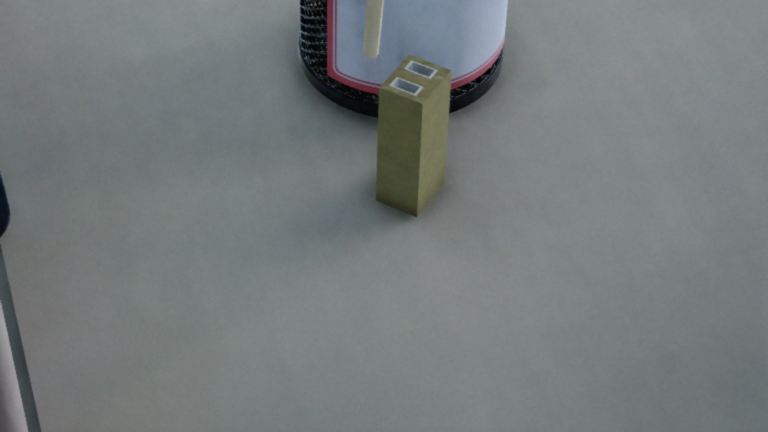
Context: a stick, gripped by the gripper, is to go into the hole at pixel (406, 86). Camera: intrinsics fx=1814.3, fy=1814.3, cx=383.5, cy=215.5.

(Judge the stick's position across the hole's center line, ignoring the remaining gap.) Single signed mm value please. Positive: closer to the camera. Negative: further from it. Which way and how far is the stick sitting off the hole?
-4.7
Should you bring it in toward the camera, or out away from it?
In toward the camera
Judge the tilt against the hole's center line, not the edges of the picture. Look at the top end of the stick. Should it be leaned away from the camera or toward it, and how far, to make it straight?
Toward the camera, 7 degrees
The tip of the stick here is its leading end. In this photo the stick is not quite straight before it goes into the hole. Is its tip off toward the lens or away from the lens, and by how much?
Toward the lens, 7°
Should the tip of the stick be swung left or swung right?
It should be swung right.
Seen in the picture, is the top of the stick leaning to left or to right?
right
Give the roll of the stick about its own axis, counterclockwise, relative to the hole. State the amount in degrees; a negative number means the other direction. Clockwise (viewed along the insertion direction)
0
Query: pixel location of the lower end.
[370, 57]
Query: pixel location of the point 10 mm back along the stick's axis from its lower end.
[372, 33]
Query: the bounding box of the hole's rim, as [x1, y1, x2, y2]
[392, 78, 420, 93]
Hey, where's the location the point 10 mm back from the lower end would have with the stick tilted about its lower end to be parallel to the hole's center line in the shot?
[370, 35]
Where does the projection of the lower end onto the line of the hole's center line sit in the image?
[407, 67]
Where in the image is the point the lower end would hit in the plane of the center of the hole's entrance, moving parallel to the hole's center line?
[369, 76]
